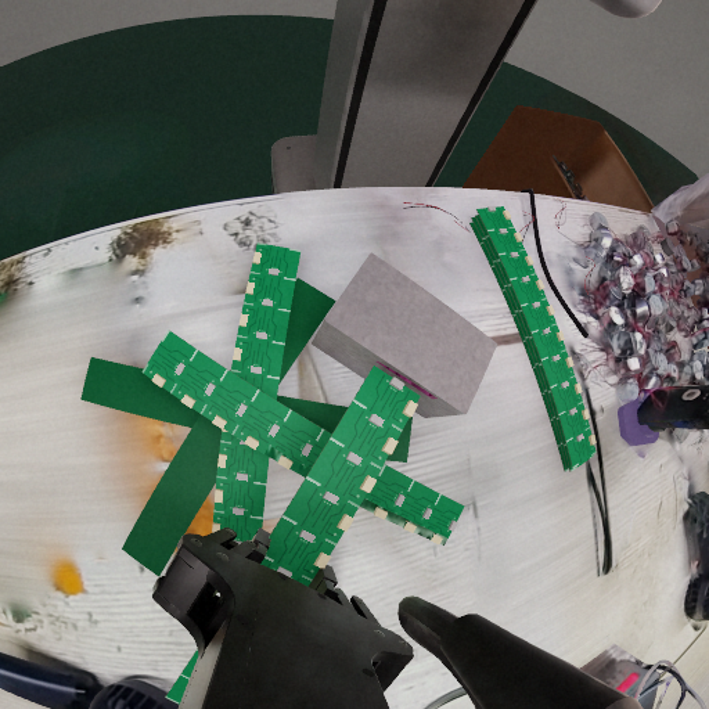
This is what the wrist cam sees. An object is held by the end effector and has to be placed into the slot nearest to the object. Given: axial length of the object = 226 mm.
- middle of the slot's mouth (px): (407,380)
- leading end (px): (398,380)
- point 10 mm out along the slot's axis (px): (398,396)
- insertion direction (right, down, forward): [0.50, -0.81, 0.30]
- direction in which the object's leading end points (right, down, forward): [0.49, -0.80, 0.35]
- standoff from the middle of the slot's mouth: 2.8 mm
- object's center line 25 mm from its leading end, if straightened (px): (375,421)
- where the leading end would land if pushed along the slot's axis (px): (400,376)
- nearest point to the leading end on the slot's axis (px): (404,384)
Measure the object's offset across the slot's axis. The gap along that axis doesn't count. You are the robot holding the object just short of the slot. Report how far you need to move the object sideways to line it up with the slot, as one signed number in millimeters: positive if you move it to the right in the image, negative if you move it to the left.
+4.1 mm
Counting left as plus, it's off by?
4.1 mm
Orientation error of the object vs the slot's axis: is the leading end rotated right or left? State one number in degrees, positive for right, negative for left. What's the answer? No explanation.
0
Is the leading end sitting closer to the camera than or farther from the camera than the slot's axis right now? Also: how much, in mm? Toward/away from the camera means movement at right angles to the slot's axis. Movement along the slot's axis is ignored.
Unclear from this view: somewhere between 8.0 mm closer and 3.0 mm farther. I'd look again from closer, or from another side.
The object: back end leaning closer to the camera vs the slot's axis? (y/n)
yes
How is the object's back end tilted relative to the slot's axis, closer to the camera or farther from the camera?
closer
